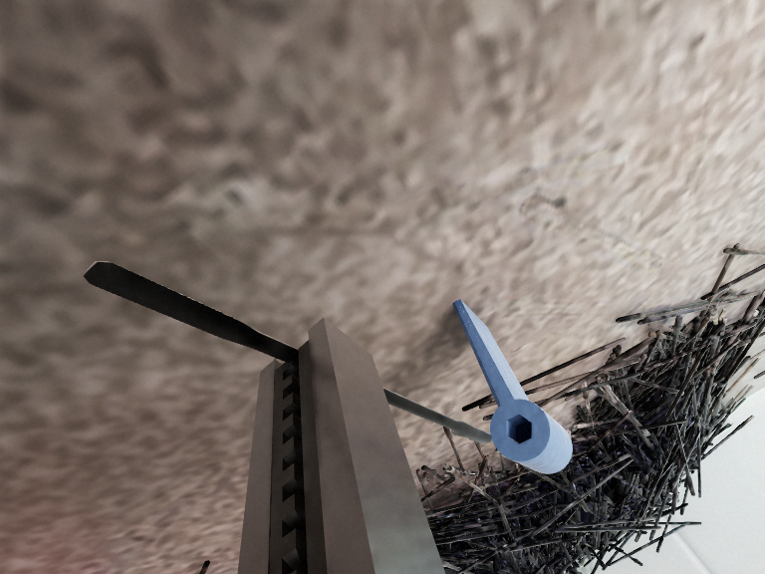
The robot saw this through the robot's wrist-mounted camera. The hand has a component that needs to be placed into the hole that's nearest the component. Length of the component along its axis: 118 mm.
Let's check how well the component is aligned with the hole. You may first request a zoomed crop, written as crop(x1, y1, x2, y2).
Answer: crop(440, 390, 550, 500)
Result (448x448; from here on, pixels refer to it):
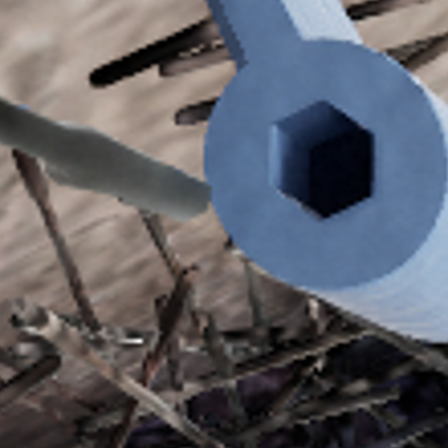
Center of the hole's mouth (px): (321, 159)
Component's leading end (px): (195, 201)
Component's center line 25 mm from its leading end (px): (57, 142)
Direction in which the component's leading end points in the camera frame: [0.55, 0.42, 0.72]
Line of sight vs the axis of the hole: 20 degrees
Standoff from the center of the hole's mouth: 1.38 cm
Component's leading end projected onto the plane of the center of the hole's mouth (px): (255, 232)
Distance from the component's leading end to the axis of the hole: 0.81 cm
